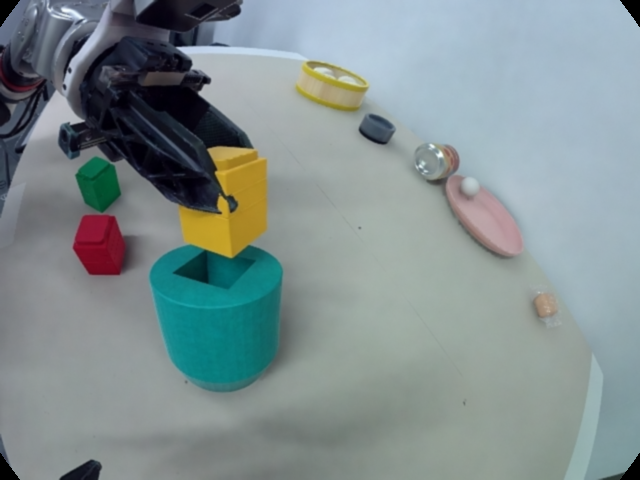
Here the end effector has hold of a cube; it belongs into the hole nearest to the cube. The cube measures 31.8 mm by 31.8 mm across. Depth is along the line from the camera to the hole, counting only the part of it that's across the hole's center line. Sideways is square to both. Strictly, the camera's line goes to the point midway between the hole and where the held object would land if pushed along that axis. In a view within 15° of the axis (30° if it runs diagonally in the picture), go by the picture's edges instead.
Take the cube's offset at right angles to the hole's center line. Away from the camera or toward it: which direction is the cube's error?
Away from the camera.
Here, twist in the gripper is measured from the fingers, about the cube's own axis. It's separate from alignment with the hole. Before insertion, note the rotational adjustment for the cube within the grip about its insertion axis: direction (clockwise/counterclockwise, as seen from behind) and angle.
Counterclockwise, 9°
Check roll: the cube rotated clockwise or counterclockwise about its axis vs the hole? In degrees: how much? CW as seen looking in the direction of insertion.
Clockwise, 9 deg
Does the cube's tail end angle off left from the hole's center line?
Yes
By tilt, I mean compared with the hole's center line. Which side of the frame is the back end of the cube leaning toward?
Left
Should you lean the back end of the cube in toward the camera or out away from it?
away
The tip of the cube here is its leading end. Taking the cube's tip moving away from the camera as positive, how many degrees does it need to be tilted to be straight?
-7°
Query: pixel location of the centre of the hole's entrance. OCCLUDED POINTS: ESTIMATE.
(215, 266)
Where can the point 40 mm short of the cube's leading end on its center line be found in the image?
(220, 158)
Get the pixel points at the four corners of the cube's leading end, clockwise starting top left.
(183, 241), (221, 217), (267, 229), (232, 258)
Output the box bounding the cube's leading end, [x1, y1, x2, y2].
[183, 217, 267, 258]
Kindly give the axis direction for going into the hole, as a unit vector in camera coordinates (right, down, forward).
[-0.12, 0.93, 0.35]
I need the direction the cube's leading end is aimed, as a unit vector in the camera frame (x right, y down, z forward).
[-0.08, 0.87, 0.49]
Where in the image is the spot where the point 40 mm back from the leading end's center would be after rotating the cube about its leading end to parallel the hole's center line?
(228, 156)
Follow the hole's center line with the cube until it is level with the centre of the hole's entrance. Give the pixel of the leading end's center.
(226, 263)
